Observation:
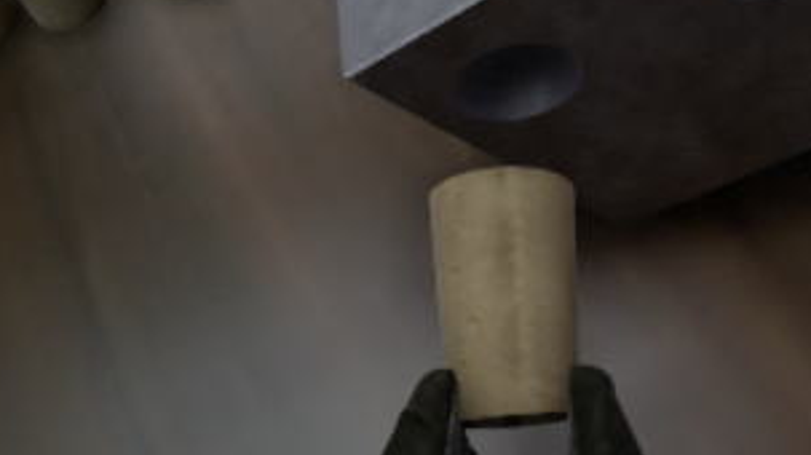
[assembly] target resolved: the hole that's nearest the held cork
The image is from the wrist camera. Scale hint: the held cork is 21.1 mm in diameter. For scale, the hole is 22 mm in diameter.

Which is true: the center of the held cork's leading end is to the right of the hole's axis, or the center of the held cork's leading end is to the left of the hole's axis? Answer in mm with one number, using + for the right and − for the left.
-5.8

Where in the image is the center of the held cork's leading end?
(501, 194)

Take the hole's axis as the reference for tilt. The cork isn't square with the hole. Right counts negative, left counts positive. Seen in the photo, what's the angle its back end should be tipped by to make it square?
-7°

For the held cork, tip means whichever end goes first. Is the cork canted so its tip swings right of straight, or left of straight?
Right

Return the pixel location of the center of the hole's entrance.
(517, 85)

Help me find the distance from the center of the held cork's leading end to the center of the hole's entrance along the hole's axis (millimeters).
19.4 mm

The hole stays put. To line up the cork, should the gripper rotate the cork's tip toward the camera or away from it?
Rotate the tip 3° away from the camera.

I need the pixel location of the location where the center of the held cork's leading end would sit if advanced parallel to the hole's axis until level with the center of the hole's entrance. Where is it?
(480, 85)

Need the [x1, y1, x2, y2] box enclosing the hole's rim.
[450, 44, 582, 121]

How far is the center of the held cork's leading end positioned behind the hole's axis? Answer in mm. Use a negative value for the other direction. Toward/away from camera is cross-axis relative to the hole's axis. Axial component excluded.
-2.0

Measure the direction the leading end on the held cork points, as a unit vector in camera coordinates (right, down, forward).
[-0.08, -0.86, 0.50]
